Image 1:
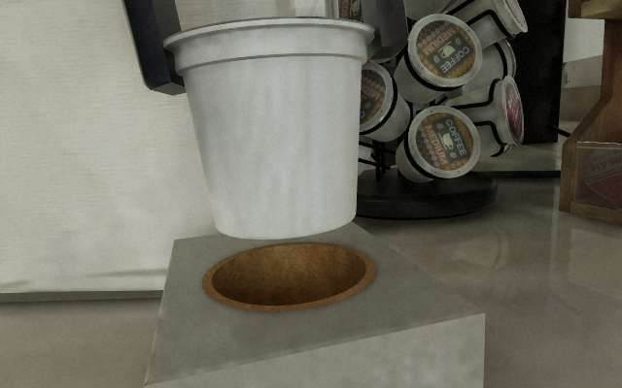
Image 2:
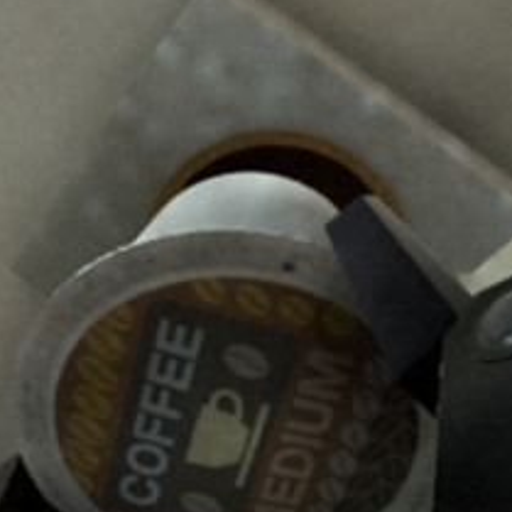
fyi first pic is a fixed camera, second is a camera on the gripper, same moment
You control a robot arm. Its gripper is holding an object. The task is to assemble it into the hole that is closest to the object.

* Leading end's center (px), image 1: (286, 220)
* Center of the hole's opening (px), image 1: (289, 269)
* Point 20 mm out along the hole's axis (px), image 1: (284, 201)
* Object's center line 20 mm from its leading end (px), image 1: (279, 144)
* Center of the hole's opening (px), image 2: (275, 259)
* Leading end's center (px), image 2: (251, 278)
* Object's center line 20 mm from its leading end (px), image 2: (245, 336)
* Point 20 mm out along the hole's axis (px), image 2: (270, 306)
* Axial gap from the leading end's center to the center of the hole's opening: 15.8 mm
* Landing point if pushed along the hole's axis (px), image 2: (257, 243)
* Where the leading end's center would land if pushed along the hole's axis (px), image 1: (290, 275)
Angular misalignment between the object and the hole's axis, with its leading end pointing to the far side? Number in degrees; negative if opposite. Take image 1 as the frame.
-1
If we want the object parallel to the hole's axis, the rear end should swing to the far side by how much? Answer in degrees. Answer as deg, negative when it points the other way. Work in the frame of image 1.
-1
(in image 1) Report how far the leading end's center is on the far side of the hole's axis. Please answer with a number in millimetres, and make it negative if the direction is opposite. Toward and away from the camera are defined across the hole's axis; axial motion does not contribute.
-4.5
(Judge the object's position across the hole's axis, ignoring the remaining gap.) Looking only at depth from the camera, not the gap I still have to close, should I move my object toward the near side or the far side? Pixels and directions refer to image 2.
Toward the far side.
